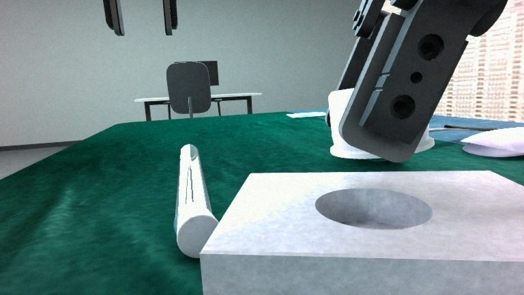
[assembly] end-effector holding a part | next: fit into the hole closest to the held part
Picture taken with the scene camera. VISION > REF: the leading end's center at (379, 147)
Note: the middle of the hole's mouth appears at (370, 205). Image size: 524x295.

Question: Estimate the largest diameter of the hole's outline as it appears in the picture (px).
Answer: 118
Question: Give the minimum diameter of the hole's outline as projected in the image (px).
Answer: 40
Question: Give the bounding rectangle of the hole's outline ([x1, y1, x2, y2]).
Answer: [315, 188, 432, 229]
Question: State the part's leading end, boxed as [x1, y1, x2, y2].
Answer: [330, 137, 434, 158]
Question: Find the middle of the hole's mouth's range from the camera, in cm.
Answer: 11.1 cm
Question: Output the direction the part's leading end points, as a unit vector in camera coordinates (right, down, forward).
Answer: [0.15, 0.98, 0.15]
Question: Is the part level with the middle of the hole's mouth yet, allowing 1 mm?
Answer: No
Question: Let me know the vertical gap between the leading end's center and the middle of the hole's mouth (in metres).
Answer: 0.016
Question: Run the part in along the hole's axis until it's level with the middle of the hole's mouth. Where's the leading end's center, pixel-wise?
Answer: (378, 190)
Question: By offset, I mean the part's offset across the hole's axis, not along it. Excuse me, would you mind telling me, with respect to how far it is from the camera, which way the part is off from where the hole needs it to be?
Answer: Too far from the camera
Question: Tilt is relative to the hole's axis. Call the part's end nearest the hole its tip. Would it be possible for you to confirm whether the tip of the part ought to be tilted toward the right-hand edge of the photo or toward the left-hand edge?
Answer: It ought to be tilted toward the left-hand edge.
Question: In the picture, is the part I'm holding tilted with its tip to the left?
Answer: No
